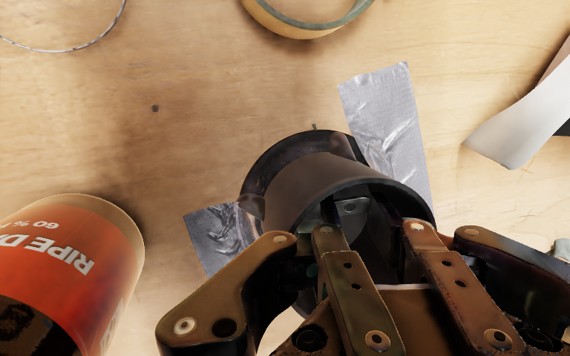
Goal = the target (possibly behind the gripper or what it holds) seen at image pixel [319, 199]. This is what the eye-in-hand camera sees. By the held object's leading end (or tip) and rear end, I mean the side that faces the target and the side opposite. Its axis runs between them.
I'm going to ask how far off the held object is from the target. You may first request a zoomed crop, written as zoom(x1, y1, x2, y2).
zoom(280, 150, 380, 250)
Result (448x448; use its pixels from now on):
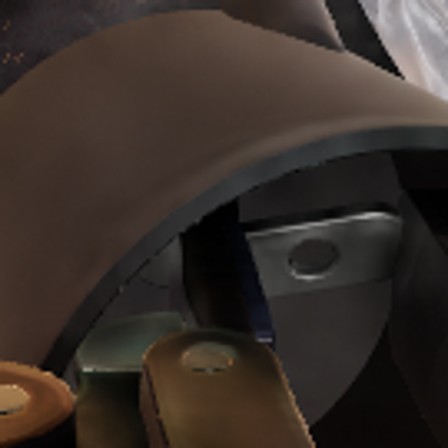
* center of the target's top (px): (178,222)
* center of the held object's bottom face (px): (308,245)
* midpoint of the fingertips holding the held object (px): (308,265)
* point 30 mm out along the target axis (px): (253,297)
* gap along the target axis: 0.034 m

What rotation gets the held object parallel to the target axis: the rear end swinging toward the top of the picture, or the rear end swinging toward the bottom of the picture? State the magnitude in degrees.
14 degrees up

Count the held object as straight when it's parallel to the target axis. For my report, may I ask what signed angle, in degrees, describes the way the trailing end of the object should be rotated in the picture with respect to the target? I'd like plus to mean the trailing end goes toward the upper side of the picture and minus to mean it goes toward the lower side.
+14°

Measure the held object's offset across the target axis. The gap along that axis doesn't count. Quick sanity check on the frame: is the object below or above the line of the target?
Above

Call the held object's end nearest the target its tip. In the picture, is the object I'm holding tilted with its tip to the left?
No

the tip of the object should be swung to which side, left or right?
left
